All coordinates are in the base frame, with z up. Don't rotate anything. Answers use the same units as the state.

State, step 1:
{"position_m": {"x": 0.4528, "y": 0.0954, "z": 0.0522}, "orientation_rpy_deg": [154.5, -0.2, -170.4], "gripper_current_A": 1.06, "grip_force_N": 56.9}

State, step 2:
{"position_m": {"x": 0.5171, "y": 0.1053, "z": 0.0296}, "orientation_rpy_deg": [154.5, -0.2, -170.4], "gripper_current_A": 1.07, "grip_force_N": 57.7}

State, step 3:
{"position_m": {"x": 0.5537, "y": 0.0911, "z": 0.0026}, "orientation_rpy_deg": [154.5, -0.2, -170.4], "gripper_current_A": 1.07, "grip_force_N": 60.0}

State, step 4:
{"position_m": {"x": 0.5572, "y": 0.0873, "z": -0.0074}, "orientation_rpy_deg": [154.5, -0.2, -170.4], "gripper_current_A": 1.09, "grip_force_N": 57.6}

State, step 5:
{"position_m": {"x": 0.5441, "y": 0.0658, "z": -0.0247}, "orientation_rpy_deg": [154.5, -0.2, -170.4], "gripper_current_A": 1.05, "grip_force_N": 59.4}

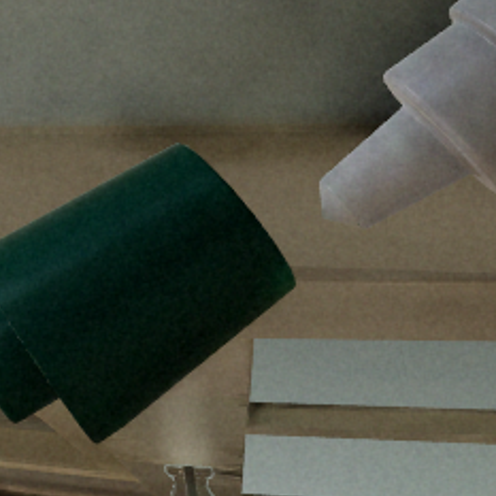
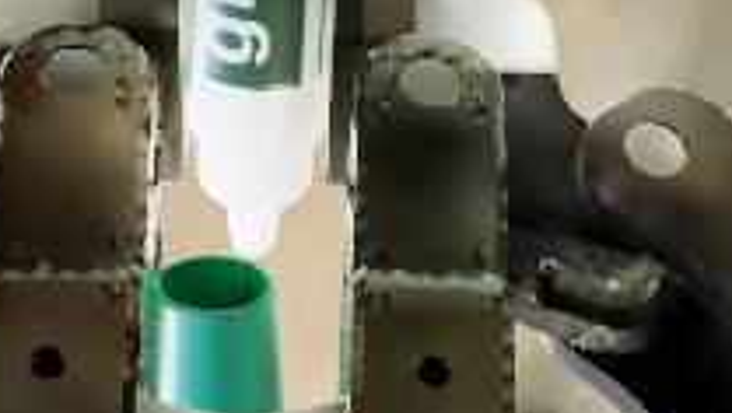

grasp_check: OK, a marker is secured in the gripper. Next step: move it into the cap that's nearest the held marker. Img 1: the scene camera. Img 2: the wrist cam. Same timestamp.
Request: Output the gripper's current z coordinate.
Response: -0.0247
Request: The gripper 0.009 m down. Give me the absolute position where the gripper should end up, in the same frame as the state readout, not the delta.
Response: {"x": 0.5441, "y": 0.0658, "z": -0.0337}
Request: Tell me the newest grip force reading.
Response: 59.4 N
